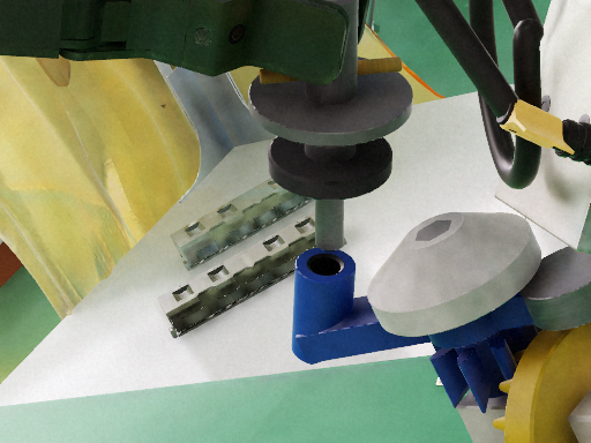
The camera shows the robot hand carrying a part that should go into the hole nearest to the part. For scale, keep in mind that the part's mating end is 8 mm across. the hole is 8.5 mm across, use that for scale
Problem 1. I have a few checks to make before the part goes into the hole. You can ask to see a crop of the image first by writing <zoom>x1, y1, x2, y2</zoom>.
<zoom>250, 140, 390, 280</zoom>
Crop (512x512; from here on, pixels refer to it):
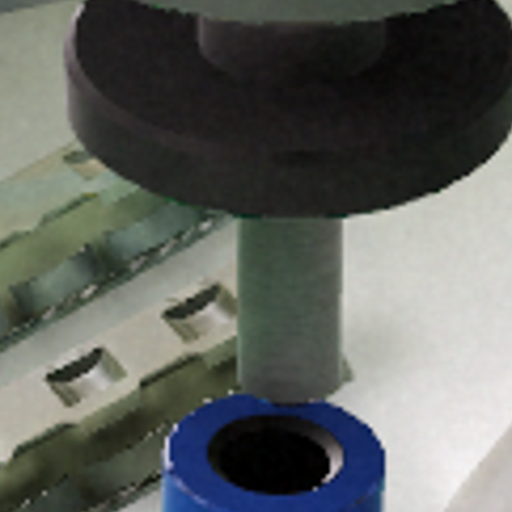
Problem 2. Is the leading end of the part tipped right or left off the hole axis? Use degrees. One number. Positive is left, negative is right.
-0.9
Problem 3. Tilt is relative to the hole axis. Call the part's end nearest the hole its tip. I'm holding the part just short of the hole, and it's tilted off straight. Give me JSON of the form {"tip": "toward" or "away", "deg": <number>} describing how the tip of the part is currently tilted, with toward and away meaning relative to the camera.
{"tip": "toward", "deg": 1.9}
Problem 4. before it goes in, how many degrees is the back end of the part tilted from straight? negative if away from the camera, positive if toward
-1.9°
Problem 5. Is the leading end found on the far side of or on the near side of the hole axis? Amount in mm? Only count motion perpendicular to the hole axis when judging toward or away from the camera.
5.3 mm to the far side
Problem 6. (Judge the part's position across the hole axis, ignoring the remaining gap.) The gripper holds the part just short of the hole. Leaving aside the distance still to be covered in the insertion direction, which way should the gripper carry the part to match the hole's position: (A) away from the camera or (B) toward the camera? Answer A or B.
B
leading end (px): (288, 383)
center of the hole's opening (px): (276, 456)
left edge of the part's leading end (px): (236, 383)
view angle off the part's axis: 56.6°
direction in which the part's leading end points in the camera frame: [0.00, 0.84, 0.54]
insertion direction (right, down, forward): [-0.01, 0.82, 0.57]
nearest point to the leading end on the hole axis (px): (277, 423)
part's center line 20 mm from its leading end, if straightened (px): (294, 168)
